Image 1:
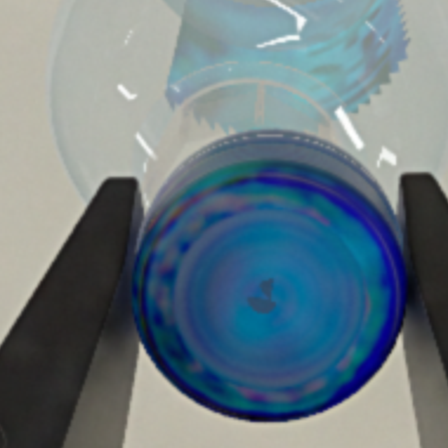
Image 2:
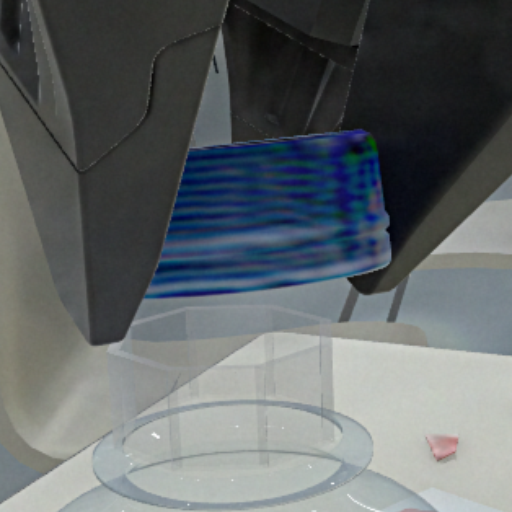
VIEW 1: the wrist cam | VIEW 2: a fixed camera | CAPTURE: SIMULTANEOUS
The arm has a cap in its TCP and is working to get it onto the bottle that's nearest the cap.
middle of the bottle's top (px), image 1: (245, 212)
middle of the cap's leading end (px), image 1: (271, 252)
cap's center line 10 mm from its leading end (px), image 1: (270, 281)
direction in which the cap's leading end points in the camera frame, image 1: [-0.04, -0.20, 0.98]
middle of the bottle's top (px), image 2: (222, 335)
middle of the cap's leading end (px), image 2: (253, 277)
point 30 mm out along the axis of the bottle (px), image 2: (208, 77)
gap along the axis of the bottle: 7 mm
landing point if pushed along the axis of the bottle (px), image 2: (256, 334)
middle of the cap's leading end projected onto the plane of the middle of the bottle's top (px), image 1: (272, 225)
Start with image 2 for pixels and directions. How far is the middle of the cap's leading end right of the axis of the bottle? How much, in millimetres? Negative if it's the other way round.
4
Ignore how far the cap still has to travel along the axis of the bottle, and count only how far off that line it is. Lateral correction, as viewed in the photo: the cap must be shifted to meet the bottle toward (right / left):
Left
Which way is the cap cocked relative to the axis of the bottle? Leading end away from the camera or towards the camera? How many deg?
towards, 9°
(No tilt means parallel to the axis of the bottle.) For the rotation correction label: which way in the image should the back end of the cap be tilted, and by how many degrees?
Right, 4°
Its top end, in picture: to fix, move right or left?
right
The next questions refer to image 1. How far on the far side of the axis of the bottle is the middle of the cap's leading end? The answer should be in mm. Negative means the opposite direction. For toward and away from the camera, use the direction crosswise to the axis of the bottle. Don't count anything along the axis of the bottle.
2
